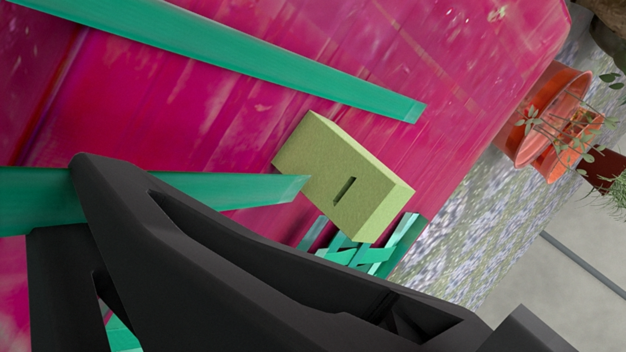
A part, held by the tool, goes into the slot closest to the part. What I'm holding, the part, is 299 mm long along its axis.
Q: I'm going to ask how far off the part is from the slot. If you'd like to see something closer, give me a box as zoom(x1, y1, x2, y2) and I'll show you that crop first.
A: zoom(200, 70, 410, 280)
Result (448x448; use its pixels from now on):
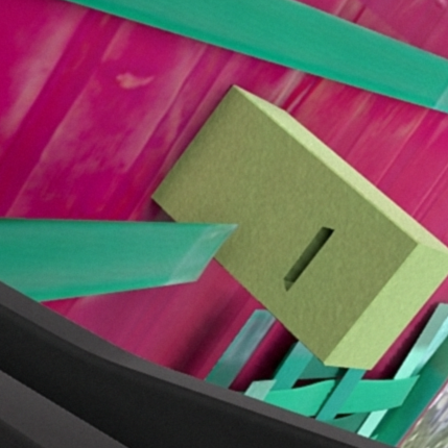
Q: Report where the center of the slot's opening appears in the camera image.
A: (306, 257)
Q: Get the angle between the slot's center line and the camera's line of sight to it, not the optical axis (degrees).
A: 26 degrees
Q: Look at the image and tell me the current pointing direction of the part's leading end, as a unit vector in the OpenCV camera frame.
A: [0.28, 0.01, 0.96]
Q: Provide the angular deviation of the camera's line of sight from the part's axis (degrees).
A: 17 degrees
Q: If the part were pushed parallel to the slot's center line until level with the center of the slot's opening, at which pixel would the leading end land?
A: (257, 262)
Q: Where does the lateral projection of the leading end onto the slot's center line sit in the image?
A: (268, 246)
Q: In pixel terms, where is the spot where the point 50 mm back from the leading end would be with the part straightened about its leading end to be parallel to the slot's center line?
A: (76, 216)
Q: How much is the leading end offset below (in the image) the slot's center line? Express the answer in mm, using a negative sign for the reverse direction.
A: 3.9
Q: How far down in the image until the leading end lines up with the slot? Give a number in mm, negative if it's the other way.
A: -3.9
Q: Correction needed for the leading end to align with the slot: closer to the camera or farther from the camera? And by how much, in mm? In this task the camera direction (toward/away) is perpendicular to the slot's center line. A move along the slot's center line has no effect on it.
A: Closer, 11.5 mm
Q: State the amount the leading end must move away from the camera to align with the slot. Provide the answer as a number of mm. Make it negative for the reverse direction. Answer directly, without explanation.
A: -11.5
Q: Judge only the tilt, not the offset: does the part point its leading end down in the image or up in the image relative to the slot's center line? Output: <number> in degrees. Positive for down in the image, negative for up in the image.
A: -5
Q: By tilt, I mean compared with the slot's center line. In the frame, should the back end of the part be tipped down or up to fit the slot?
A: up
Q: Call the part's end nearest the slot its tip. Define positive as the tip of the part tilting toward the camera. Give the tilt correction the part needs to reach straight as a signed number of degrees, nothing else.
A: 14
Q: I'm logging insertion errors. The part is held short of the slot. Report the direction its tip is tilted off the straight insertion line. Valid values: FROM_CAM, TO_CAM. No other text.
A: FROM_CAM
